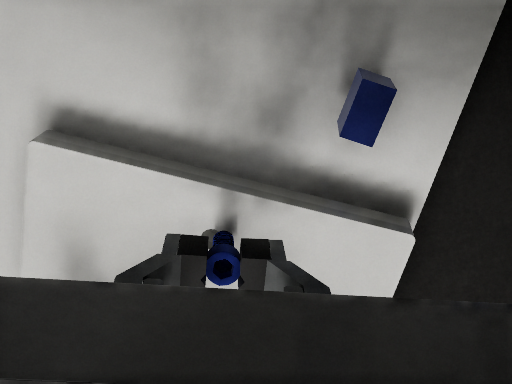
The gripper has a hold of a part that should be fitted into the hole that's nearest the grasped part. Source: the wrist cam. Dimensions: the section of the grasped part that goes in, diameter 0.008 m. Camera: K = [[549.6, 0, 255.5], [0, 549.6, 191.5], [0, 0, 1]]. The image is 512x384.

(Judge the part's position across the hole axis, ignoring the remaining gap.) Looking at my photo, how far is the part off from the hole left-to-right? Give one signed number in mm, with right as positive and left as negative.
+4.2 mm

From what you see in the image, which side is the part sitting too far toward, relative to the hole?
The right

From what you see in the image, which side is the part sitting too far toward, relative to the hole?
The right

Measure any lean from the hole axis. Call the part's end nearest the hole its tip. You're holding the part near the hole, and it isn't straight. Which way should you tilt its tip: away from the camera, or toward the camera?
toward

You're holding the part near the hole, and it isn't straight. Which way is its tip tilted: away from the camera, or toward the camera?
away

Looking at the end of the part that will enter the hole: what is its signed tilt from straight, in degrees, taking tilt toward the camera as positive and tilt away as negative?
-10.9°

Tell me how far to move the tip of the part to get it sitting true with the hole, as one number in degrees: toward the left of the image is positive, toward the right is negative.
-5.3°

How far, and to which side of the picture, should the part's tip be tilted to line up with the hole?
5.3° to the right

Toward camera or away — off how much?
2.8 mm toward the camera.

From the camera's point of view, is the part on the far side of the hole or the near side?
The near side

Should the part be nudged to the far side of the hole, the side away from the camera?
Yes
